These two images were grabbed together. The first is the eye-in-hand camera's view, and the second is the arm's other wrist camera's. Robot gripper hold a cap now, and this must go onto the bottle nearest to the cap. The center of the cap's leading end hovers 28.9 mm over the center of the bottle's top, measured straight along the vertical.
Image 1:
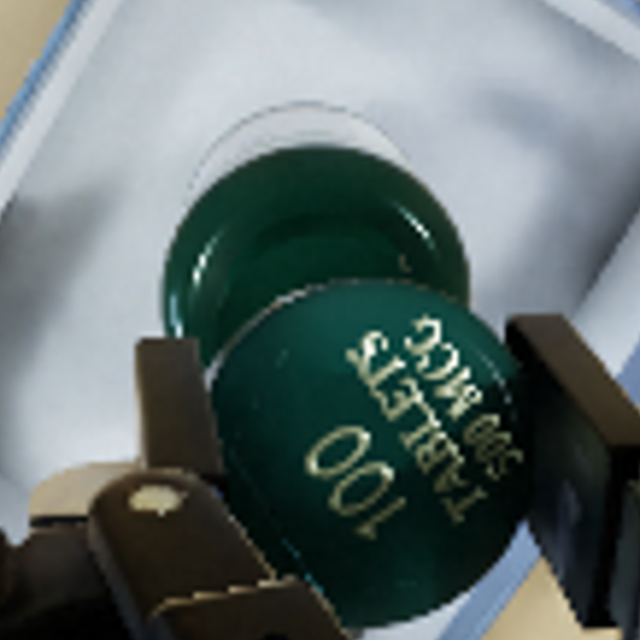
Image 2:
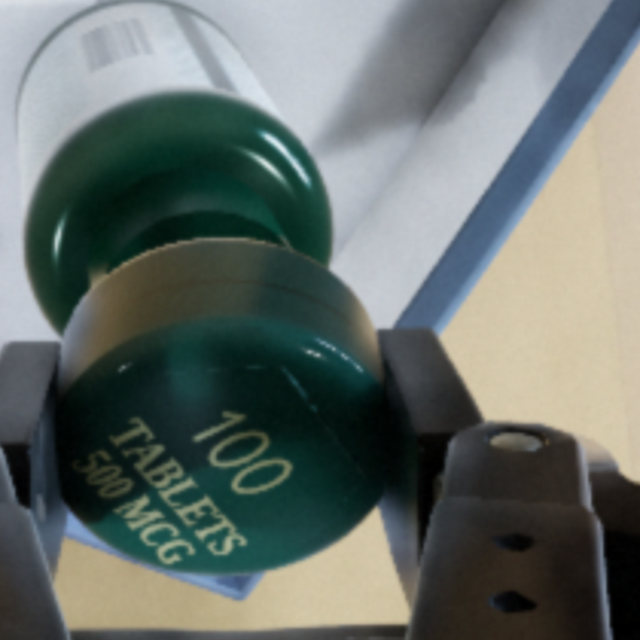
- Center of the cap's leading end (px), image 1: (347, 443)
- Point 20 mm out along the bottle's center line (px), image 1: (328, 380)
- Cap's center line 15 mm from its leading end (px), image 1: (369, 455)
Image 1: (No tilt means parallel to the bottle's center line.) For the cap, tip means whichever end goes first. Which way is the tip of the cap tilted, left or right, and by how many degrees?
Left, 8.6 degrees
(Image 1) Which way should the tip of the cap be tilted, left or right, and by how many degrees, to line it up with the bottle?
Right, 8.6 degrees
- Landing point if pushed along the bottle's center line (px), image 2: (188, 276)
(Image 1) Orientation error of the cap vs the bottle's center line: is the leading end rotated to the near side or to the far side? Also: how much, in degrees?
Far side, 11.9°
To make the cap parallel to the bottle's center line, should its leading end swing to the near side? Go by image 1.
Yes
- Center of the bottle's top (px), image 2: (202, 311)
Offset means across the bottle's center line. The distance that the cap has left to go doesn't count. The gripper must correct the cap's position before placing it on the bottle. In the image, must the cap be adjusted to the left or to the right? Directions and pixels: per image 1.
To the left
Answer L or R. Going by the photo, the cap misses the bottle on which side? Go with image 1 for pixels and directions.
R
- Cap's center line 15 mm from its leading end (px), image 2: (222, 450)
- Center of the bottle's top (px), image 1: (323, 342)
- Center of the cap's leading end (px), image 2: (218, 366)
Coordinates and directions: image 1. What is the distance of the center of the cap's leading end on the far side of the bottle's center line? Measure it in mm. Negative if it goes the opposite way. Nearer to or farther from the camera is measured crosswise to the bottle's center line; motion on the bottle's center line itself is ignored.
5.9
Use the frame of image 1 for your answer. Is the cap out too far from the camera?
Yes
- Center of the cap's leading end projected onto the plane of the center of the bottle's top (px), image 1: (336, 380)
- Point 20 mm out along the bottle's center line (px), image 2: (223, 373)
